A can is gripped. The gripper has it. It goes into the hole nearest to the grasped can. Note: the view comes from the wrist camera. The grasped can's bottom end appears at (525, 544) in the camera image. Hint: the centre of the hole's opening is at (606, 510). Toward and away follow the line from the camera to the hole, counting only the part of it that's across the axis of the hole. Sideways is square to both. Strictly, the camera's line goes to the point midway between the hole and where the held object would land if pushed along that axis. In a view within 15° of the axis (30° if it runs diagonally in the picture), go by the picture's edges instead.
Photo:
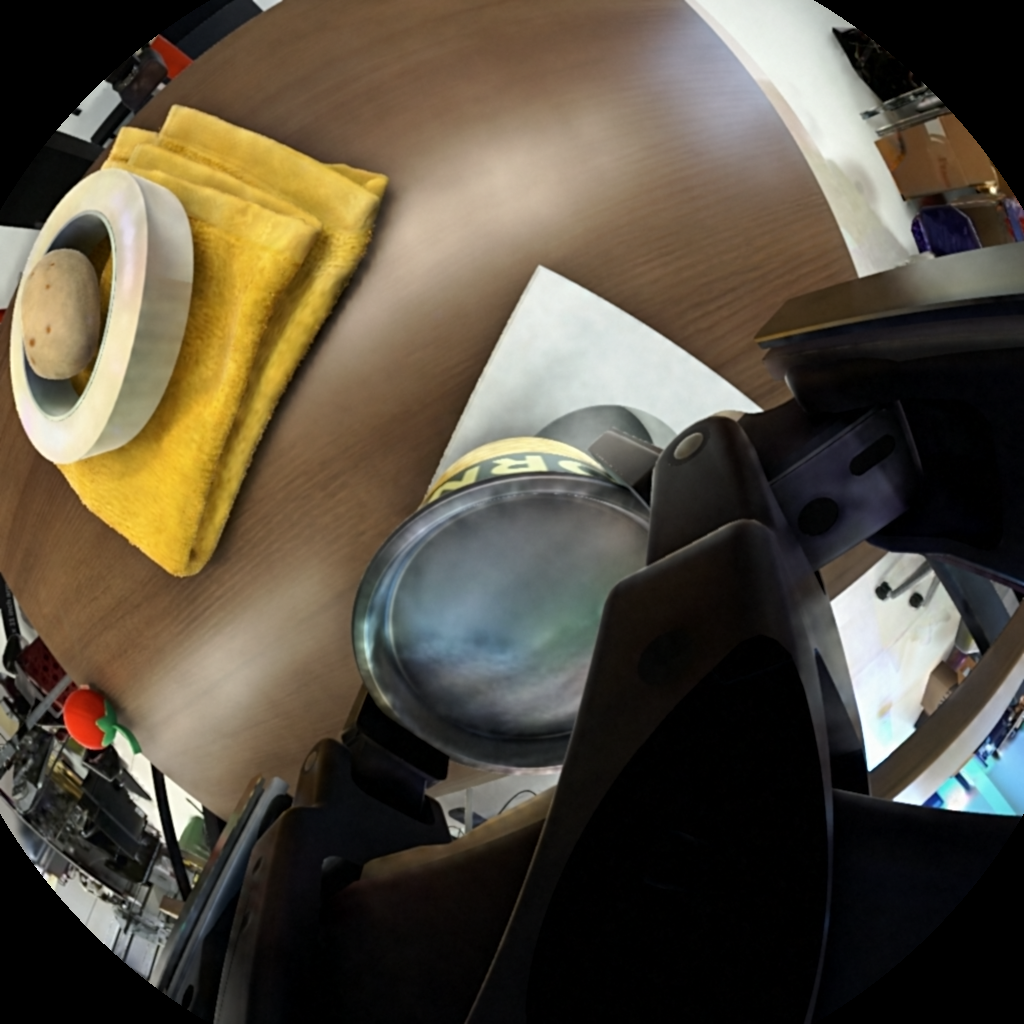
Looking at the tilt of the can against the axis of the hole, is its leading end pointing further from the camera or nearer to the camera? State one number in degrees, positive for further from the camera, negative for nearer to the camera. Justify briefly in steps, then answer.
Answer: Leading end at (525, 544)
50 mm back along its center line: (537, 644)
If it were straight, that would be at (550, 655)
The difference has a component of 15.3 px nearer to the camera
At about 4.11 px/mm, that's 15.3 / 4.11 = 3.7 mm
Its tail end leans asin(3.7 / 50) = 4° that way, so its leading end points further from the camera
Answer: 4
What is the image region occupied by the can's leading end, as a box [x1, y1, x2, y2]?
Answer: [419, 437, 628, 633]
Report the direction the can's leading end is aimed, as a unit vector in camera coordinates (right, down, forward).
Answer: [-0.02, -0.30, 0.96]
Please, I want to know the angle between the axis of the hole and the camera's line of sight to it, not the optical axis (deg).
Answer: 26 deg
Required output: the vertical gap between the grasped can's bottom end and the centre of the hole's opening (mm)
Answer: 3.6 mm
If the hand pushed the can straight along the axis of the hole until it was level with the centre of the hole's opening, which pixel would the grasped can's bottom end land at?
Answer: (524, 539)
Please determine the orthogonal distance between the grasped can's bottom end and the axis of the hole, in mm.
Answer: 26.4 mm
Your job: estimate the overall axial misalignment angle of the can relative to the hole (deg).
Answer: 4 deg
